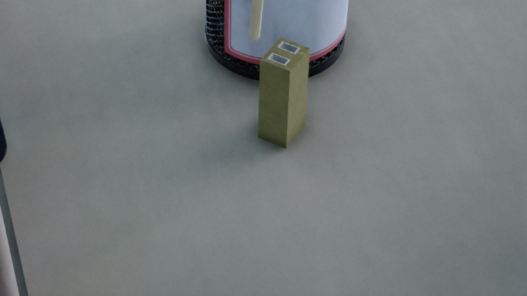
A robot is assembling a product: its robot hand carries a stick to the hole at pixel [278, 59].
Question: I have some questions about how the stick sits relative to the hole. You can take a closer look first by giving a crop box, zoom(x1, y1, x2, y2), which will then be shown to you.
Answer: zoom(190, 0, 310, 120)
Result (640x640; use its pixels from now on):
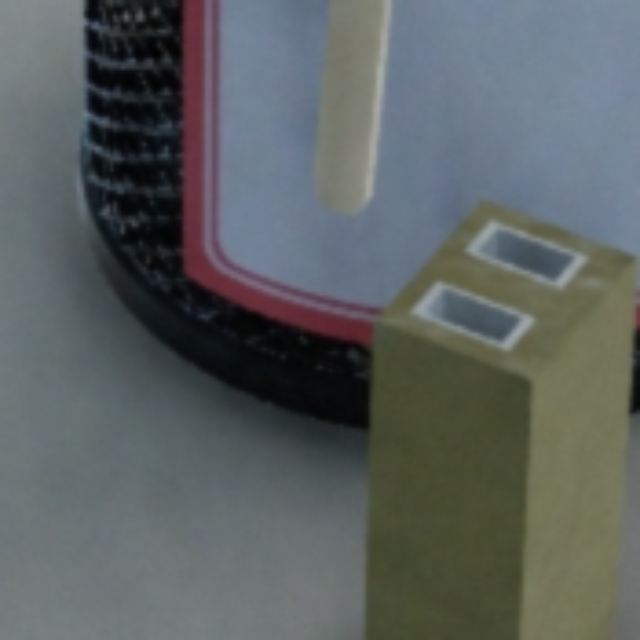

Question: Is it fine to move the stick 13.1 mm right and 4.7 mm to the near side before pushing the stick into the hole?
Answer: Not yet. Swing the stick's rear end 4° left and 7° to the near side, pivoting on its leading end. Then make that move, and slide it straight in.

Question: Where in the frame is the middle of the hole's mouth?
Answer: [473, 315]

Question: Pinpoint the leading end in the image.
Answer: [340, 210]

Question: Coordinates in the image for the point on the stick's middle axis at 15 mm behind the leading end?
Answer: [353, 76]

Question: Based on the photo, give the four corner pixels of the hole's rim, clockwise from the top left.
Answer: [444, 287], [523, 318], [501, 343], [422, 313]

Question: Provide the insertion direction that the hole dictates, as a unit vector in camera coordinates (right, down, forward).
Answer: [-0.02, 0.72, 0.70]

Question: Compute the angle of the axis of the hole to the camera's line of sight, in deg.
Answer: 50°

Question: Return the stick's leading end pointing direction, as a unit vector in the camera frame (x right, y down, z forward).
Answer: [-0.09, 0.79, 0.61]

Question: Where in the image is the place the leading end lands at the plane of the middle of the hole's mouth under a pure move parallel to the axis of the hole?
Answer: [338, 279]
